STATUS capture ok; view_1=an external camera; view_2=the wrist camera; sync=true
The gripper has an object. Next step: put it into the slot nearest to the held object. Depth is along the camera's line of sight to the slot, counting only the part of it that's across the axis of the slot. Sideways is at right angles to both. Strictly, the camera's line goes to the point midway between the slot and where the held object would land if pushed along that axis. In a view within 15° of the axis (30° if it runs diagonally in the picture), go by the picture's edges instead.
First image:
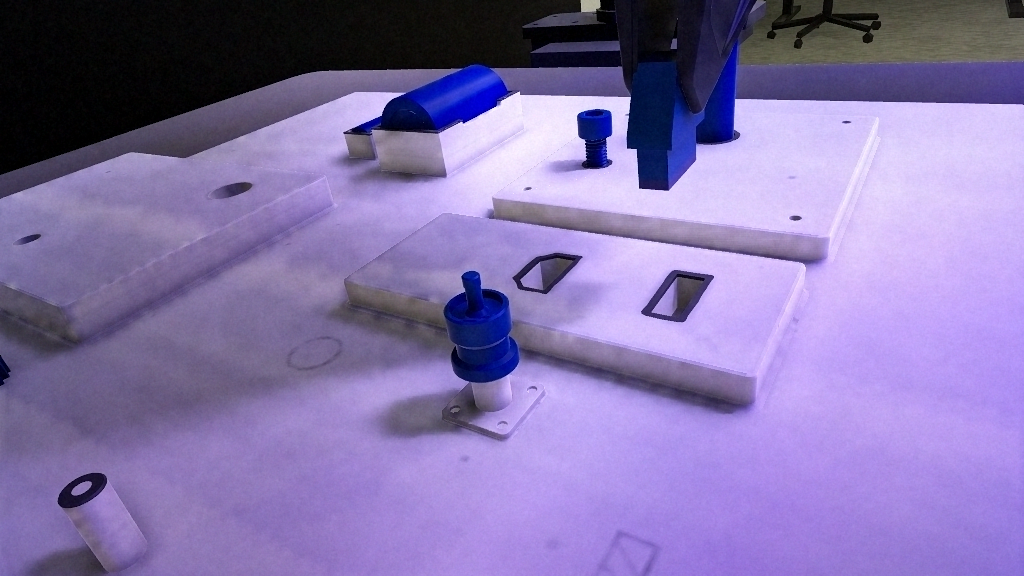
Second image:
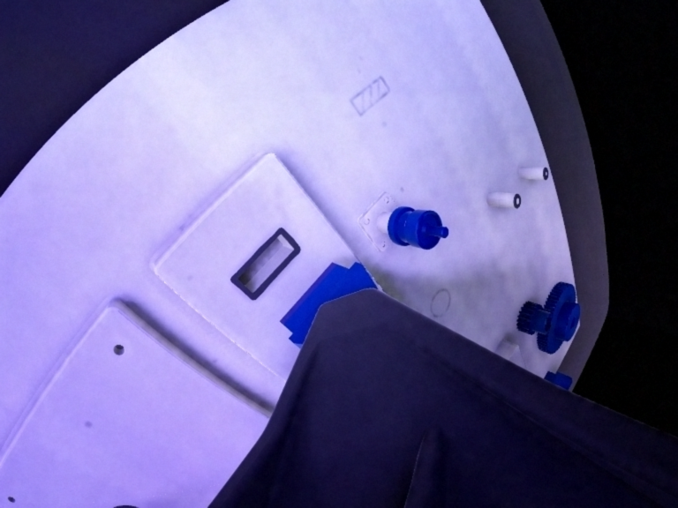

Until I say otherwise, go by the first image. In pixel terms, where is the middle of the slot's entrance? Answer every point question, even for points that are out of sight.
[678, 294]

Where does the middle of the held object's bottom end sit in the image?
[668, 173]

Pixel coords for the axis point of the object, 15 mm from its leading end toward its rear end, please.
[666, 107]

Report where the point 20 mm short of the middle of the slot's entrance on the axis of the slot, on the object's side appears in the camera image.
[678, 220]

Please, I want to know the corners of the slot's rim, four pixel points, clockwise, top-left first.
[677, 273], [705, 278], [679, 318], [648, 312]

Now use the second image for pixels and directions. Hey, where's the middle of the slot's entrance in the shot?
[267, 263]

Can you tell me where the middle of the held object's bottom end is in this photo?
[314, 300]

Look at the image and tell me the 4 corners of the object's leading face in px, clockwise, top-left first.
[332, 261], [347, 280], [297, 337], [279, 321]

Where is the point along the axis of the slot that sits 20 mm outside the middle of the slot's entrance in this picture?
[292, 279]

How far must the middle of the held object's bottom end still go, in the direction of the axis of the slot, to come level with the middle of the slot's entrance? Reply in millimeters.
30.6 mm

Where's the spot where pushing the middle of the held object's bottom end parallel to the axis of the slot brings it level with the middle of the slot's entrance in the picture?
[270, 271]

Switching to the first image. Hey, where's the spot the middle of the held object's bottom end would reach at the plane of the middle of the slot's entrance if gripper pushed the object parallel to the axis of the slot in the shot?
[669, 290]

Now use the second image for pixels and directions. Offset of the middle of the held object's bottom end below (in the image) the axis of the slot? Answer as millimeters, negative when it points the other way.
1.6

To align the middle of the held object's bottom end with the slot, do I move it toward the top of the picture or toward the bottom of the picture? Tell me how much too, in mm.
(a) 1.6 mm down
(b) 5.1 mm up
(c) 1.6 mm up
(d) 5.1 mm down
c

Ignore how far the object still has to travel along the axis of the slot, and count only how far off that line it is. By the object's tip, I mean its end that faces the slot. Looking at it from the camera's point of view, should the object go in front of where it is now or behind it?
front

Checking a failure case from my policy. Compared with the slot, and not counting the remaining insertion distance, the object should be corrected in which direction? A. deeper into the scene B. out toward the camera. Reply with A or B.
B

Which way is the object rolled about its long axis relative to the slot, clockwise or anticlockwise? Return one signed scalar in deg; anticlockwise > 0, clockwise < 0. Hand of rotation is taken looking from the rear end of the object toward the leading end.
0.5

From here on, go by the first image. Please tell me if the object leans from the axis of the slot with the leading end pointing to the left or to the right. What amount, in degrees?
1.2° right
